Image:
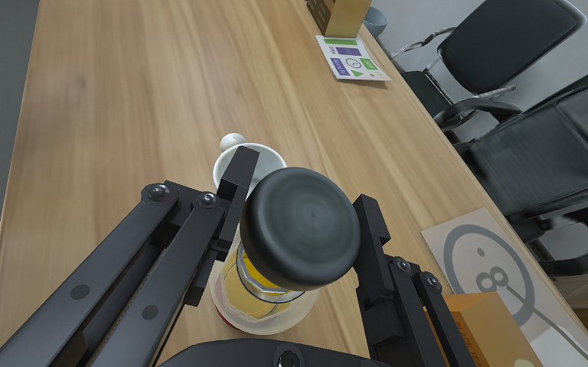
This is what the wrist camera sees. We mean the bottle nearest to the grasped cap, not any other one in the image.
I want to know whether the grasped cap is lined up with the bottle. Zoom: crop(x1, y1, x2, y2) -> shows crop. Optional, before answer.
crop(220, 150, 400, 330)
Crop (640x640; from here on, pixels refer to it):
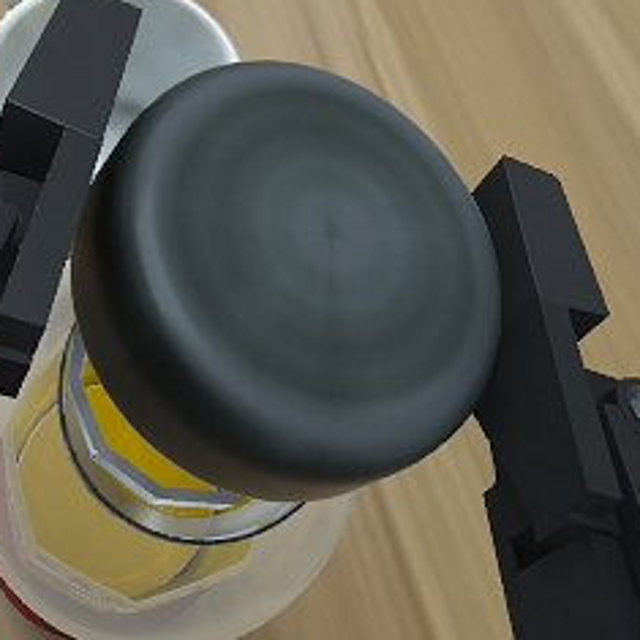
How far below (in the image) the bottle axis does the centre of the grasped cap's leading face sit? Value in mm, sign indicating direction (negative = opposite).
-1.6
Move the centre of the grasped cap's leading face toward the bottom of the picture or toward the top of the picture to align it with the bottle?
down
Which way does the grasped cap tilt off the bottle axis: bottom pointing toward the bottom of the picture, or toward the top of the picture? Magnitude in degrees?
5° down
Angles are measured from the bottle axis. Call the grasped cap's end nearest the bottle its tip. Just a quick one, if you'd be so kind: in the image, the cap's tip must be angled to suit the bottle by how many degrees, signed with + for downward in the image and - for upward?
-5°
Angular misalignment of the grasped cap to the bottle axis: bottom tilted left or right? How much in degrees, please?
13° left
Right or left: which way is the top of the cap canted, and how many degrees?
Right, 13 degrees
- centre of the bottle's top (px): (210, 355)
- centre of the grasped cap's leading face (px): (271, 282)
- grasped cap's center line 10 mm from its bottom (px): (317, 244)
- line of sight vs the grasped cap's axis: 34°
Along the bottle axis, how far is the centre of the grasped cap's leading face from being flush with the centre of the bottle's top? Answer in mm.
Can't tell exactly when looking along the axis: probably 18 to 30 mm. A look from the side would settle it.
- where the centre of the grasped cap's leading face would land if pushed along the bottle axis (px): (225, 344)
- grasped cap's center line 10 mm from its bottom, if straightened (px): (295, 250)
